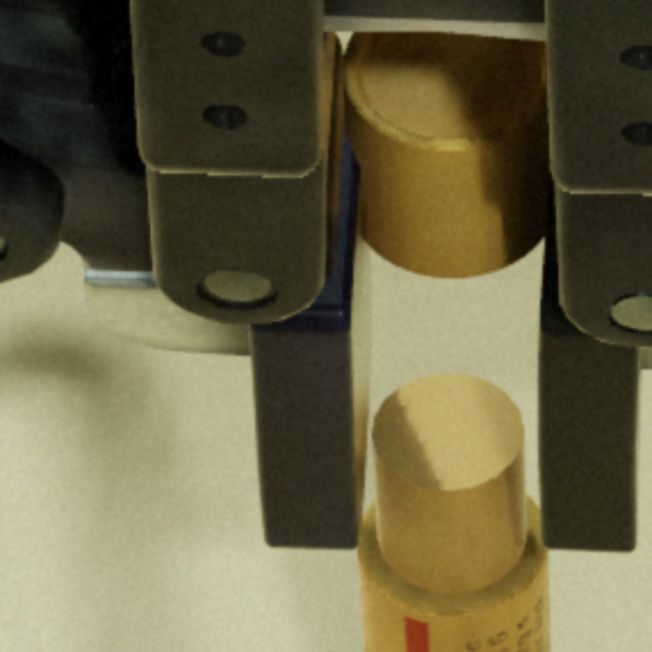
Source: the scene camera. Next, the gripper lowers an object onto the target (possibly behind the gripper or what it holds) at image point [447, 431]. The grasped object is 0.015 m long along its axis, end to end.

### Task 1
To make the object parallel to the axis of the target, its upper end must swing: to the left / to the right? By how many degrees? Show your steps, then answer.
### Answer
Bottom at x=453, y=197
10 mm back along its center line: x=452, y=110
If it were straight, that would be at x=449, y=104
The difference has a component of 2.5 px to the right
At about 14.12 px/mm, that's 2.5 / 14.12 = 0.2 mm
Its upper end leans asin(0.2 / 10) = 1° that way, so its bottom points to the left
Answer: left, 1 degree
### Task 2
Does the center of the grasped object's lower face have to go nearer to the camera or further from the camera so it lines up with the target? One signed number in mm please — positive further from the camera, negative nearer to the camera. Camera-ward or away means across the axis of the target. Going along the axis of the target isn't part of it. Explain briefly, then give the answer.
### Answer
Bottom at x=453, y=197, target at x=447, y=431
Gap along the axis ≈ 28.7 mm
Pushed straight on, it lands at x=463, y=448
Its miss has a component of 18.0 px nearer to the camera
Scale that way ≈ 10.14 px/mm
Offset = 18.0 / 10.14 = 1.8 mm
Answer: 1.8
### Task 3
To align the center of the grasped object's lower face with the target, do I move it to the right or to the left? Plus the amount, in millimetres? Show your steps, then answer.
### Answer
Bottom at x=453, y=197, target at x=447, y=431
Gap along the axis ≈ 28.7 mm
Pushed straight on, it lands at x=463, y=448
Its miss has a component of 15.4 px to the right
Scale that way ≈ 13.15 px/mm
Offset = 15.4 / 13.15 = 1.2 mm
Answer: left, 1.2 mm
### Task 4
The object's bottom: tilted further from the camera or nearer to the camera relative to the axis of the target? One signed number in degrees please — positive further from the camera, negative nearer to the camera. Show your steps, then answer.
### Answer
Bottom at x=453, y=197
10 mm back along its center line: x=452, y=110
If it were straight, that would be at x=449, y=104
The difference has a component of 6.6 px nearer to the camera
At about 10.36 px/mm, that's 6.6 / 10.36 = 0.6 mm
Its upper end leans asin(0.6 / 10) = 3° that way, so its bottom points further from the camera
Answer: 3
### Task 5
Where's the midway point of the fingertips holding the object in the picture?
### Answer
x=454, y=431
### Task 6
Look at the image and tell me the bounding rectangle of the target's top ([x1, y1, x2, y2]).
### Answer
[372, 373, 523, 489]
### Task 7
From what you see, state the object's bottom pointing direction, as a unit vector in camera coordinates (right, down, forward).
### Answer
[0.07, 0.60, 0.80]
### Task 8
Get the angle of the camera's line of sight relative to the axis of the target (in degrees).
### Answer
39 degrees
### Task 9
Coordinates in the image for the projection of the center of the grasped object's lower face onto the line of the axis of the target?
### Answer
x=436, y=180
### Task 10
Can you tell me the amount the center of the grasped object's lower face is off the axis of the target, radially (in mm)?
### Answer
2.1 mm
